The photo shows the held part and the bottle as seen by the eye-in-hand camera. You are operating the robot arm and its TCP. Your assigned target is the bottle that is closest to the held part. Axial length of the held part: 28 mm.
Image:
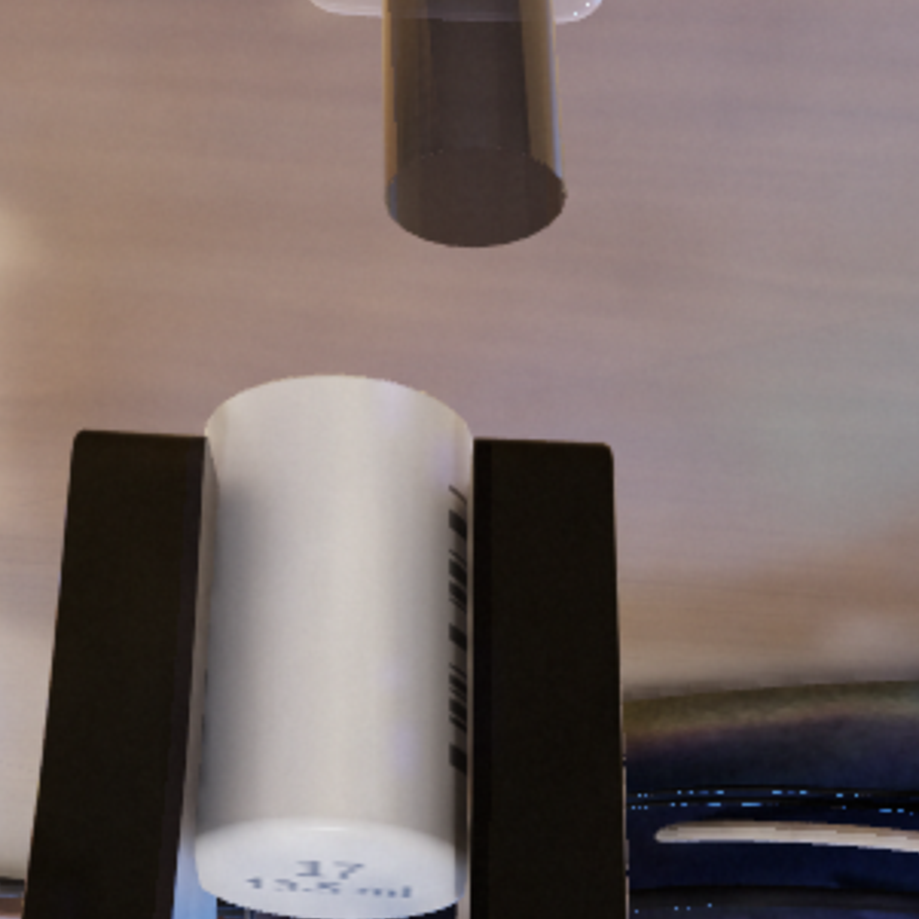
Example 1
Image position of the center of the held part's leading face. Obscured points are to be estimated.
x=337, y=439
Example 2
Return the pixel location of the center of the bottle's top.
x=474, y=199
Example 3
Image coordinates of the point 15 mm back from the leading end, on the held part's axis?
x=333, y=665
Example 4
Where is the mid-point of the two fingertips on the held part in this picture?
x=345, y=503
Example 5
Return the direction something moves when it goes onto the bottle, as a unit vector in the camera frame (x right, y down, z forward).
[0.06, -0.78, 0.62]
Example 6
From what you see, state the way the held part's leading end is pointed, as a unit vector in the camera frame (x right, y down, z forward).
[0.07, -0.78, 0.62]
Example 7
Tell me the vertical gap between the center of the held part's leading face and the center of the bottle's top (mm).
22.4 mm
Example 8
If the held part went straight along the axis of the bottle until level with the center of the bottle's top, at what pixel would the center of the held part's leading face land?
x=340, y=156
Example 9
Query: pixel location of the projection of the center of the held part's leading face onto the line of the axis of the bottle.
x=485, y=480
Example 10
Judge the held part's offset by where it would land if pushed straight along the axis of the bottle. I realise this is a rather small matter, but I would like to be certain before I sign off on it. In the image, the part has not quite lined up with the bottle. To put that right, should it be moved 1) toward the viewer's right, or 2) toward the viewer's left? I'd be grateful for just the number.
1
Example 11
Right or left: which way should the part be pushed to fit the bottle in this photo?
It should be pushed to the right.
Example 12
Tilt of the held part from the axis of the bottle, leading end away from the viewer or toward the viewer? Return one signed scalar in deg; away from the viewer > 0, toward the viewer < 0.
0
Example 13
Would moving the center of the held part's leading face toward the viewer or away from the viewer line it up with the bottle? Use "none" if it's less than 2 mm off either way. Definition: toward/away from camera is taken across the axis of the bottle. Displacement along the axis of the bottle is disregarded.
away
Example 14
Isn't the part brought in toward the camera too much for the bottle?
Yes
